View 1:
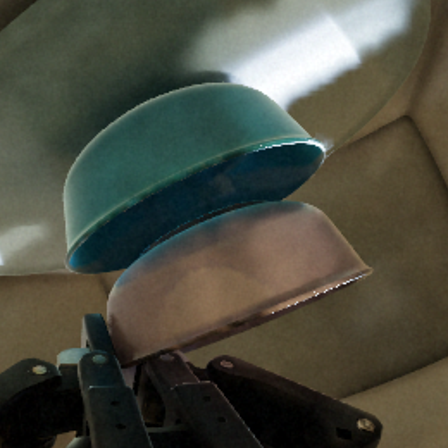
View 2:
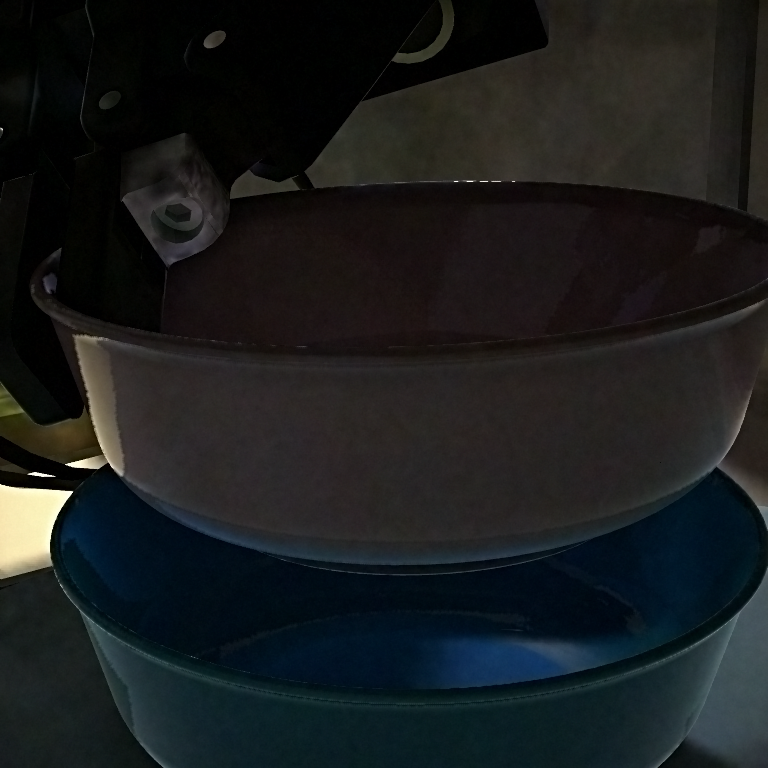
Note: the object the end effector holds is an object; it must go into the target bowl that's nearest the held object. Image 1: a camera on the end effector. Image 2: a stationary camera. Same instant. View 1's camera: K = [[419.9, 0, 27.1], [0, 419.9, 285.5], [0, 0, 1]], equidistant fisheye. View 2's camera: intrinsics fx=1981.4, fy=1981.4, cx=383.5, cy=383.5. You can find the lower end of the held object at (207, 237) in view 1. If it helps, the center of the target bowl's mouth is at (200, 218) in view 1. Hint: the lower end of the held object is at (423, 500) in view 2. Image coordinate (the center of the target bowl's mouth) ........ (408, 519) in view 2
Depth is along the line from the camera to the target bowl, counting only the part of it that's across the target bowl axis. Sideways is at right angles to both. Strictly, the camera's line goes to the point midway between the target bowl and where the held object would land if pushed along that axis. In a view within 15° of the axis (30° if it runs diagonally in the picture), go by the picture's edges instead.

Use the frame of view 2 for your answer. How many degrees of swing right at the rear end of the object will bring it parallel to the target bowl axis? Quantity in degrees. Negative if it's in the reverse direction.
2
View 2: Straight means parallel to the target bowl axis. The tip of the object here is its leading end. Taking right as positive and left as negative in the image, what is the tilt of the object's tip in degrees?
2°
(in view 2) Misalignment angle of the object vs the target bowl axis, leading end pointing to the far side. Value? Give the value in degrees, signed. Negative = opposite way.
-4
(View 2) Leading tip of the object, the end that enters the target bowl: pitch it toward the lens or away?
Away
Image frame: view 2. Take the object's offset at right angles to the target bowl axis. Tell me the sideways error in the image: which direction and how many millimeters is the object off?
Right, 2.4 mm
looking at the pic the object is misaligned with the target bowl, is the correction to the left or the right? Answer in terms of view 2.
to the left
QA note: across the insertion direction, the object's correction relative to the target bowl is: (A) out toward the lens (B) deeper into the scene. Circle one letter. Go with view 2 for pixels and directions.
B
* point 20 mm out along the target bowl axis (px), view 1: (220, 263)
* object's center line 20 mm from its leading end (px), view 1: (224, 282)
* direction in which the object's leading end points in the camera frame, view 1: [-0.27, -0.92, 0.28]
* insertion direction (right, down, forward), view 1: [-0.32, -0.92, 0.22]
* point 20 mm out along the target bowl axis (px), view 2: (408, 405)
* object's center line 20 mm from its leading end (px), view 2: (418, 379)
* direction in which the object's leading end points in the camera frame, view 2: [0.04, 0.96, 0.28]
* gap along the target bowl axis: 7.1 mm
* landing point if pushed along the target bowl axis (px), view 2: (422, 541)
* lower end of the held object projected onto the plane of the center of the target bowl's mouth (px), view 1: (200, 222)
